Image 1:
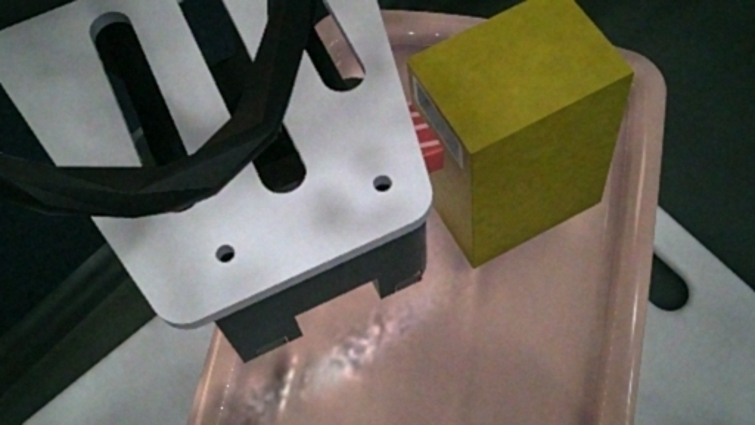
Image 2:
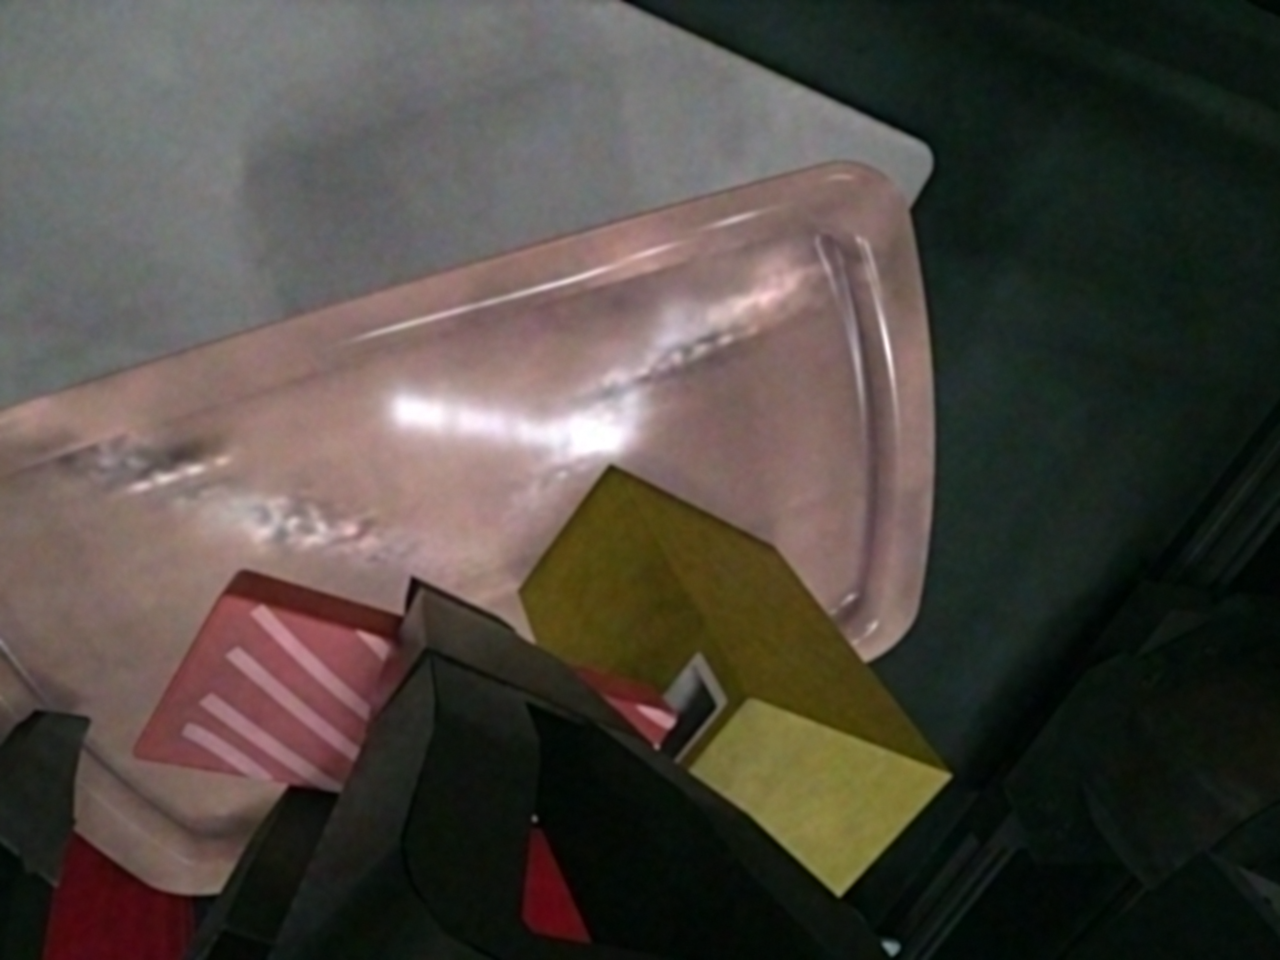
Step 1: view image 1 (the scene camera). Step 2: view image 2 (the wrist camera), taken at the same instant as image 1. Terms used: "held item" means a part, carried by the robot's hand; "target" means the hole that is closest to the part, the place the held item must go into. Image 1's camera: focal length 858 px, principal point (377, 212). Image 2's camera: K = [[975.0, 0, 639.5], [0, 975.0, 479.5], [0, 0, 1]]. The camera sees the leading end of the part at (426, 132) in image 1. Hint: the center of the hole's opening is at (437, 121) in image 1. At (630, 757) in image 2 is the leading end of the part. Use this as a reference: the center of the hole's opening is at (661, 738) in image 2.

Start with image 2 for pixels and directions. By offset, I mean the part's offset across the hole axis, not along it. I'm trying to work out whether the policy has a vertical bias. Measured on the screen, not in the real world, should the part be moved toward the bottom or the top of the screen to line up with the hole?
Top
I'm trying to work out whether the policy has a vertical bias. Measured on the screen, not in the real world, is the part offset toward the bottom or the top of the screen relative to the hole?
Bottom
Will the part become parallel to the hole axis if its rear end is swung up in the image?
yes
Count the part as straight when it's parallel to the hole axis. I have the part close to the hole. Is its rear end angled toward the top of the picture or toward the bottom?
Bottom
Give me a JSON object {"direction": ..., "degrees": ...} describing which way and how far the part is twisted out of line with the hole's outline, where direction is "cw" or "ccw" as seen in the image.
{"direction": "ccw", "degrees": 9}
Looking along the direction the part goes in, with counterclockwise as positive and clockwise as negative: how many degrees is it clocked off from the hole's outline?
9°
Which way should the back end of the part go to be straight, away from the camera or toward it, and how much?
Away from the camera, 8 degrees.
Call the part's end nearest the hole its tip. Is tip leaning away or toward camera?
away
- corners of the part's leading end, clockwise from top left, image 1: (408, 98), (445, 148), (445, 168), (408, 118)
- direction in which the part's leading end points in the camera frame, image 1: [0.90, -0.35, 0.24]
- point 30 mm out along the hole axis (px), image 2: (522, 692)
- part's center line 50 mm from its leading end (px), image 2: (381, 703)
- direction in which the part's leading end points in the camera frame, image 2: [0.69, 0.33, 0.64]
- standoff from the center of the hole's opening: 6 mm
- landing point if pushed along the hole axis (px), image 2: (655, 765)
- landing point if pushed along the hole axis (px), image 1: (442, 124)
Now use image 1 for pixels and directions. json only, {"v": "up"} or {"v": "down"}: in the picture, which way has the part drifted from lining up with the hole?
{"v": "down"}
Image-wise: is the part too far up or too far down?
Too far down
